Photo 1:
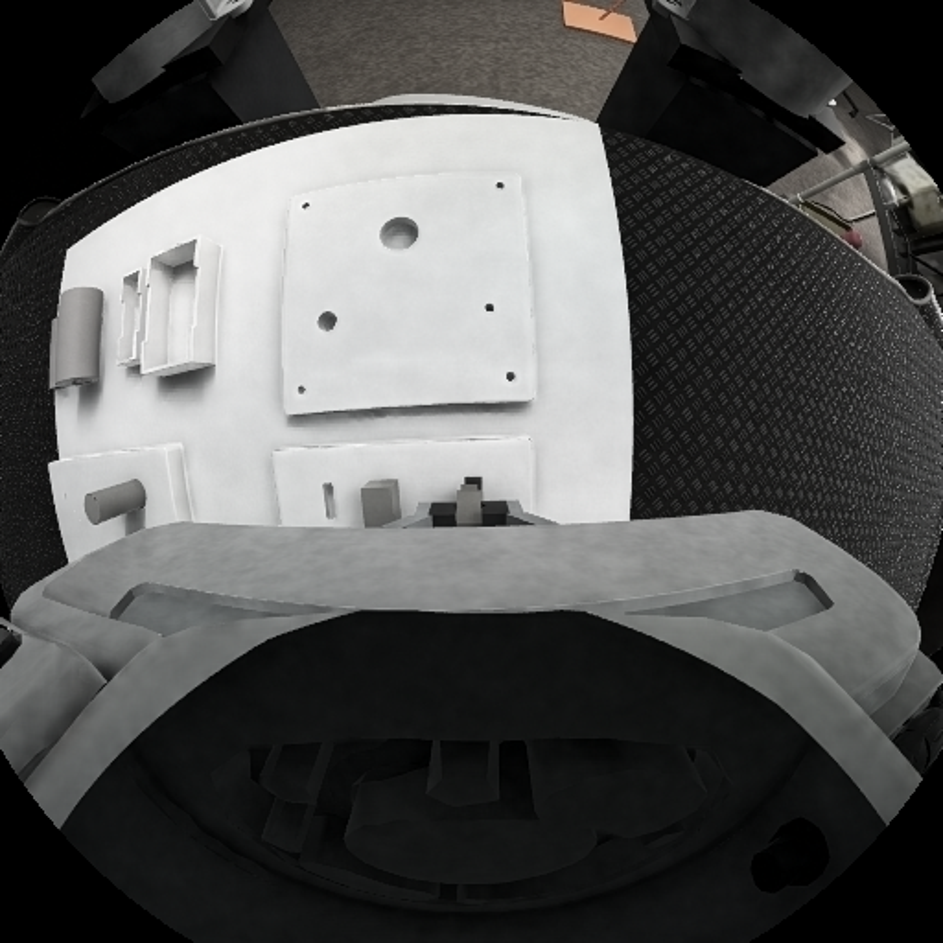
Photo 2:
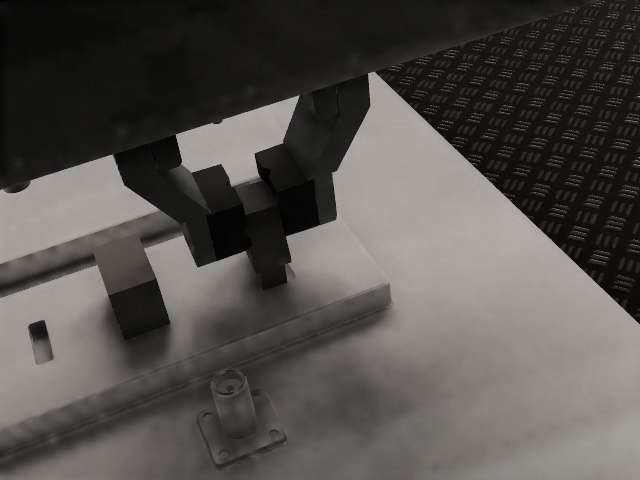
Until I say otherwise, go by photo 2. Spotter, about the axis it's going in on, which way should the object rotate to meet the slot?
Counterclockwise

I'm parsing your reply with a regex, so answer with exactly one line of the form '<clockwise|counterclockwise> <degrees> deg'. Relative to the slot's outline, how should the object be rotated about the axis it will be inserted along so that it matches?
counterclockwise 3 deg

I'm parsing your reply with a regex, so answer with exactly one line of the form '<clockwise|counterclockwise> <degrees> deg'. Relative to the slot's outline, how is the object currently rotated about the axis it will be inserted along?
clockwise 3 deg

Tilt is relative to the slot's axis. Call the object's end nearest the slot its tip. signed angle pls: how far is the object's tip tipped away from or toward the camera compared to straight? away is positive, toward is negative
+10°

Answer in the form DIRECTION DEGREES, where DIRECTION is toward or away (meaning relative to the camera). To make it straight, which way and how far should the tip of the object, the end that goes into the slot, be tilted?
toward 10

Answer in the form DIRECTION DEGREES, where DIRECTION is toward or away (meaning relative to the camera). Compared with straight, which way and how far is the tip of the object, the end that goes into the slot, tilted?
away 10

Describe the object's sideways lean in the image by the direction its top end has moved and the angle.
Right, 2°

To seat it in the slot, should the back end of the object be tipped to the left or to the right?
left

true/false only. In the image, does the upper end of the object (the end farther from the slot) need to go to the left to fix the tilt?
true

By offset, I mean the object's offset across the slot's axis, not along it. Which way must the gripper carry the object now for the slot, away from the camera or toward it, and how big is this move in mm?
Away from the camera, 2.2 mm.

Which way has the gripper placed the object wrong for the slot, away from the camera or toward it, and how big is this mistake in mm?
Toward the camera, 2.2 mm.

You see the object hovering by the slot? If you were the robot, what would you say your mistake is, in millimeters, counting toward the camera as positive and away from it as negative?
+2.2 mm

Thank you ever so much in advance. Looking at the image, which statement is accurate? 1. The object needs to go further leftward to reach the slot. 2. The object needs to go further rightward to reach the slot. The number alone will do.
2

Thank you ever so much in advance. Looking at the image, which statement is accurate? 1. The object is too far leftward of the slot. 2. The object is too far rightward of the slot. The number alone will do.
1
